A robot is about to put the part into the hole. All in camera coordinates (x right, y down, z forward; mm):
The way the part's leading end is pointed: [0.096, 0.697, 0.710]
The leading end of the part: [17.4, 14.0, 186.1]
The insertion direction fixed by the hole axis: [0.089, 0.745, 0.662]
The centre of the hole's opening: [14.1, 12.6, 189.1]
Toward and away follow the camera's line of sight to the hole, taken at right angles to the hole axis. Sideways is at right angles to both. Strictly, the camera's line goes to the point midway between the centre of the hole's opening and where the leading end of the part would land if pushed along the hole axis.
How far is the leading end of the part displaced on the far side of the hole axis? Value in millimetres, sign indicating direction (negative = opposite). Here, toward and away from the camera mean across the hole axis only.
-3.1
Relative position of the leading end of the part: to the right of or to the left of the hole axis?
right
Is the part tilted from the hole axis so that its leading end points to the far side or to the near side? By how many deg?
4° to the far side
